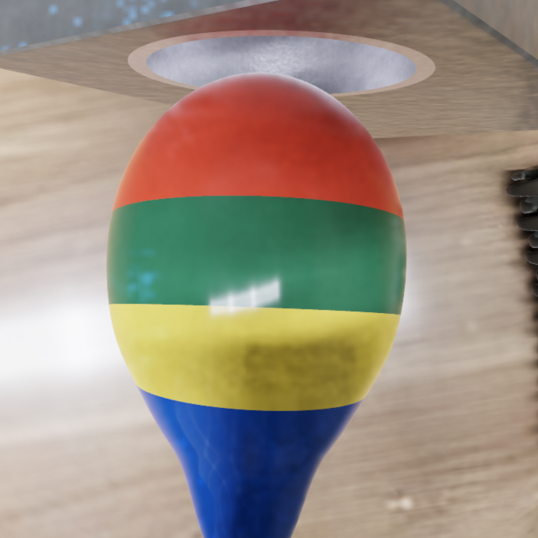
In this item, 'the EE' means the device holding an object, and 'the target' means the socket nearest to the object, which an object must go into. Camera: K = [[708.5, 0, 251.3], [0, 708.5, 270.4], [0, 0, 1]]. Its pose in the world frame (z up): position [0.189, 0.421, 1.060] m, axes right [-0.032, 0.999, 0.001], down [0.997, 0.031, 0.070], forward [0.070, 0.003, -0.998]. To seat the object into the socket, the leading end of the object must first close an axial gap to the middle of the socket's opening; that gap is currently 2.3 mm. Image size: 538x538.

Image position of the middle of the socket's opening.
(280,70)
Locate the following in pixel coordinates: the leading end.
(263,77)
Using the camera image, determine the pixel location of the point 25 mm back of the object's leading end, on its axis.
(258,205)
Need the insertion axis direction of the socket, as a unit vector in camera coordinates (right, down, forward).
[0.03, -1.00, -0.07]
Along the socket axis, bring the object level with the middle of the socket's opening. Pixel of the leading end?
(263,65)
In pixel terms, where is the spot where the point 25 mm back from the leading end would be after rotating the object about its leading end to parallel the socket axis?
(259,205)
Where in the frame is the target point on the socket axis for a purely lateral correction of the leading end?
(279,82)
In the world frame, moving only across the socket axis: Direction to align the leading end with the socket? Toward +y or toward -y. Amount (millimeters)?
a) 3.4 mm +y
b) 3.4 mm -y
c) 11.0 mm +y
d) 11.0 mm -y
a
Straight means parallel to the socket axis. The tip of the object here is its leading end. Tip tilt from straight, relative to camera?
5° away from the camera.
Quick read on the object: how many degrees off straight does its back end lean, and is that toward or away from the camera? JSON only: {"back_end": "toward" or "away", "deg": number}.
{"back_end": "toward", "deg": 5}
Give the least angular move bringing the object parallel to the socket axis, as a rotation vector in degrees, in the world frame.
[0, 5, 0]
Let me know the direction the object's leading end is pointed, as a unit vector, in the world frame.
[-1.00, 0.01, -0.09]
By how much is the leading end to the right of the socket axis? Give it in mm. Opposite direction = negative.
-3.3
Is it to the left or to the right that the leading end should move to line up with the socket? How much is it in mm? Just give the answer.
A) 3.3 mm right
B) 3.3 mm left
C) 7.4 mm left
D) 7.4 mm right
A
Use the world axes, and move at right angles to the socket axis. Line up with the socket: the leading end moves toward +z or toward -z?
-z
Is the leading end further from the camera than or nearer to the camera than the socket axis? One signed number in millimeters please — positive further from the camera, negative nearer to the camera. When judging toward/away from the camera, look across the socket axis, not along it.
-4.2
